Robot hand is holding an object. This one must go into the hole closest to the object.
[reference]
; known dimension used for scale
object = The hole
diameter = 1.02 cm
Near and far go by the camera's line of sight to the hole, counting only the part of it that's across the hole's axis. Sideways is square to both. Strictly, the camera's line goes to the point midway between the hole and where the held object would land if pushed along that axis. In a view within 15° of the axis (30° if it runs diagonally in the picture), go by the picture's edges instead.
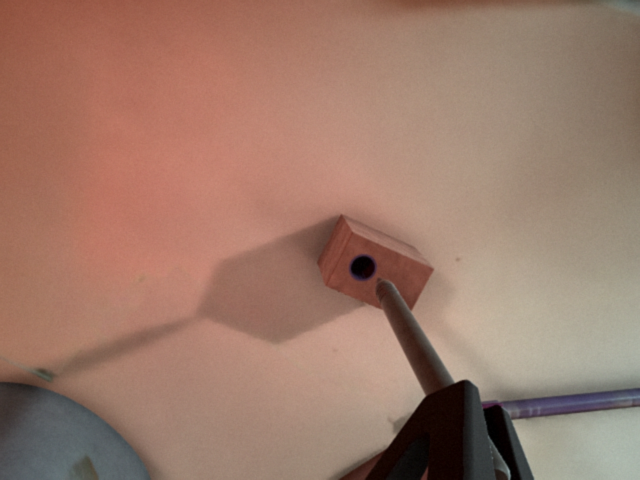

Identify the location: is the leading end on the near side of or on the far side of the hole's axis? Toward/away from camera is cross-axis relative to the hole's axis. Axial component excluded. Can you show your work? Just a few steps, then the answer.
Leading end at (378, 278), hole at (362, 267)
Gap along the axis ≈ 7.6 mm
Pushed straight in, it lands at (374, 272)
Its miss has a component of 9.8 px to the far side
Scale that way ≈ 2.2 px/mm
Offset = 9.8 / 2.2 = 4.5 mm
=> far side
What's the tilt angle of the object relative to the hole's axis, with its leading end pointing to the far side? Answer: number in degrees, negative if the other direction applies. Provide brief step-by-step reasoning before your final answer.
If it were straight, the object would be seen about 23° from end-on
It's seen about 19° from end-on
Its rear end leans 23 - 19 = 4° to the near side, so its leading end points to the far side
=> 4
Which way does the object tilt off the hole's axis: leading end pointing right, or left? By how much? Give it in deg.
right, 1°
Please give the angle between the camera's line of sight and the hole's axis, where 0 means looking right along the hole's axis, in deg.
21°
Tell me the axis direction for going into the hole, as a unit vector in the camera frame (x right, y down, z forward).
[-0.11, -0.27, 0.96]
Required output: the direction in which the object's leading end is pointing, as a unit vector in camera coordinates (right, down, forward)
[-0.06, -0.22, 0.97]
